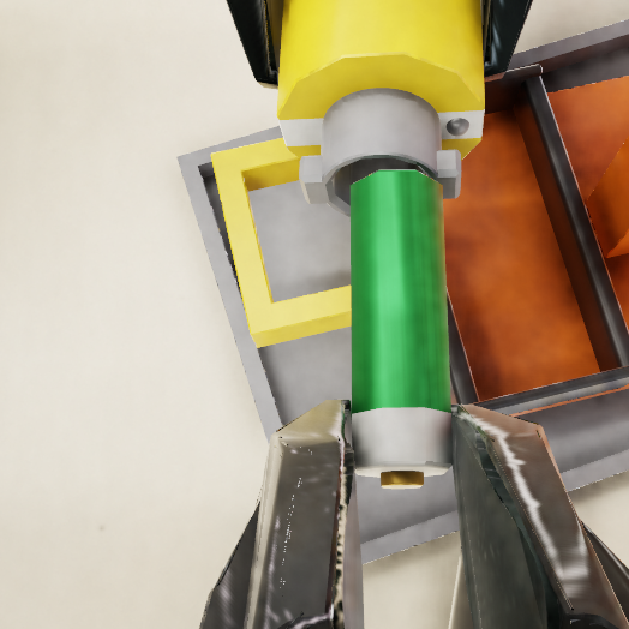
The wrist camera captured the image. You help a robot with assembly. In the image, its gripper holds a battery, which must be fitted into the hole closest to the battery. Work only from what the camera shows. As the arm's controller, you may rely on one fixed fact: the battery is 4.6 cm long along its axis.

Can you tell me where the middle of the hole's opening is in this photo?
[380, 190]

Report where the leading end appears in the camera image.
[395, 189]

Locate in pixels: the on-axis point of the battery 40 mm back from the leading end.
[401, 444]

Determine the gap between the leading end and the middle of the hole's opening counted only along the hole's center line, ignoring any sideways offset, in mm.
3.0 mm

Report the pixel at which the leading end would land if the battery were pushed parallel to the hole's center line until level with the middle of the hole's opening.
[395, 173]

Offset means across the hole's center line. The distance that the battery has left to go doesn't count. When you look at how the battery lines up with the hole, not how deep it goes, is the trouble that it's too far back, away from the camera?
No

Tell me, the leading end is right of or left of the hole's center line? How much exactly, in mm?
Right, 2.4 mm

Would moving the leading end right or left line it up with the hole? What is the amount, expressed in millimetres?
Left, 2.4 mm

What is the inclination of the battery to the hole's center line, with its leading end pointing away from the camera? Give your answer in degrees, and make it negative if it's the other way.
-5

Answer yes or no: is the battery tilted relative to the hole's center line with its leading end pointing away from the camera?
No

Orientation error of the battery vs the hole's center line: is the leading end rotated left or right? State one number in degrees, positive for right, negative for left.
-1
